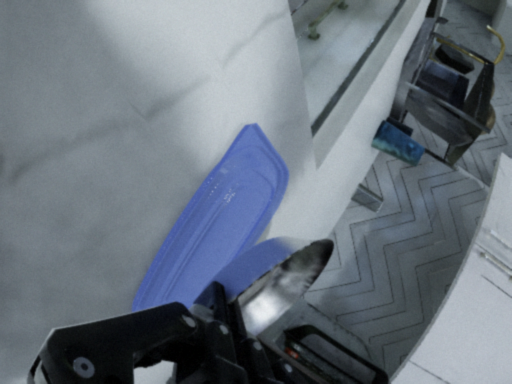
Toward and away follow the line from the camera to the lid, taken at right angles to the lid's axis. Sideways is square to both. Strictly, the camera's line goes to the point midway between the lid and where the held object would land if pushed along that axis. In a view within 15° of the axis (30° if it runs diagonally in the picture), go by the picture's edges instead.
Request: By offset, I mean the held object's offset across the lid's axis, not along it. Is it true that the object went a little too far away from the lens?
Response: Yes
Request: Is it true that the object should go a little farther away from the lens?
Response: No
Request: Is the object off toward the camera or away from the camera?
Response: away from the camera
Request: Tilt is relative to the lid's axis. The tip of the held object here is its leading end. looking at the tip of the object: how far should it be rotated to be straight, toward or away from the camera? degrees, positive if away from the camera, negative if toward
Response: -7°
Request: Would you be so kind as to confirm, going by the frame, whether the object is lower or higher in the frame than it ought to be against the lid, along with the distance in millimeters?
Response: Lower, 5.6 mm
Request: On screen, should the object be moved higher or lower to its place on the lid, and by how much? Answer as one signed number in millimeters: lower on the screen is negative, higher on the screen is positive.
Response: +5.6 mm
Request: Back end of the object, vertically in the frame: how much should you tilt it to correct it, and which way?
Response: 10°, up
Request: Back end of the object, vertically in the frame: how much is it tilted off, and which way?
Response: 10°, down
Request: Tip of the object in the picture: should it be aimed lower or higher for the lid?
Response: lower
